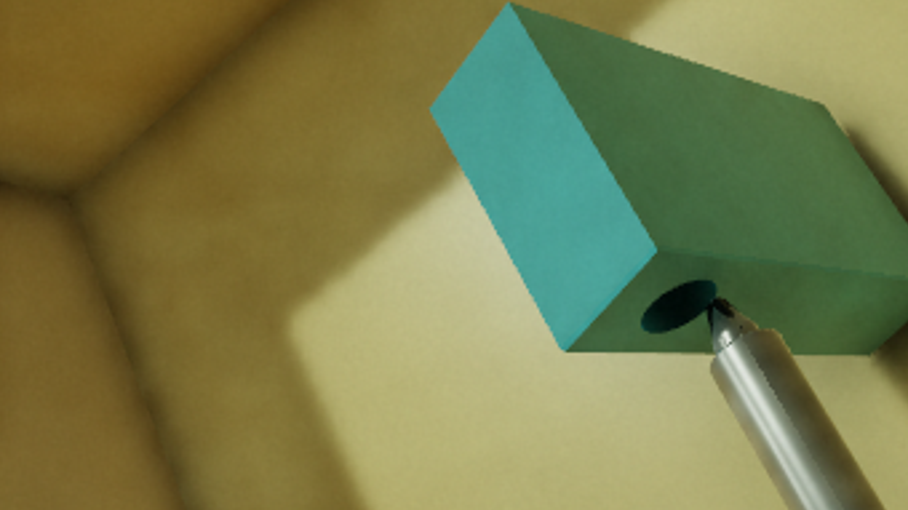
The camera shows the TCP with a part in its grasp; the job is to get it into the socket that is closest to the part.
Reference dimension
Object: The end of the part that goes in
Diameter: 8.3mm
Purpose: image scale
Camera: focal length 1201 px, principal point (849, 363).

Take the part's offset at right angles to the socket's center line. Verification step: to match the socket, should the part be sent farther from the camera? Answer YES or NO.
YES
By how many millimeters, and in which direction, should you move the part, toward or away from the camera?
2.2 mm away from the camera
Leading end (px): (713, 300)
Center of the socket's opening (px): (679, 307)
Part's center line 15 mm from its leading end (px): (780, 413)
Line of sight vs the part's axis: 63 deg
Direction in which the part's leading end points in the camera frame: [-0.50, -0.79, 0.36]
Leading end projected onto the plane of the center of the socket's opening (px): (702, 282)
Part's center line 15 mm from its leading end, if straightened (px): (782, 414)
